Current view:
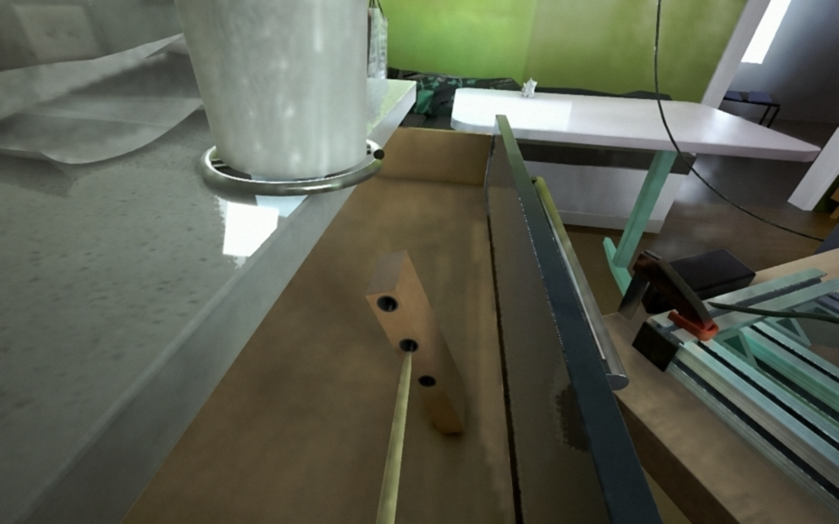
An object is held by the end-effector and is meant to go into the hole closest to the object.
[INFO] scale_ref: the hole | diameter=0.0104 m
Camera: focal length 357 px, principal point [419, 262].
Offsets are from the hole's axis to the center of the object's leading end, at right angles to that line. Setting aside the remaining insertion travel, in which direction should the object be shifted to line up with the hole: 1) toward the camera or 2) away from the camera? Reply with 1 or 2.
1
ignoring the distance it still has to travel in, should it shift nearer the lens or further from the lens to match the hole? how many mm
nearer the lens, 2 mm
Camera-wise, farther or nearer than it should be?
Farther
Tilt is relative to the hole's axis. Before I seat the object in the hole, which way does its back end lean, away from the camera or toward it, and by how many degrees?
Toward the camera, by 18 degrees.
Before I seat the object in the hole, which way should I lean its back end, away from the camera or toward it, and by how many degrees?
Away from the camera, by 18 degrees.
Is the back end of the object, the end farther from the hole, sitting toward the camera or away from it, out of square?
Toward the camera
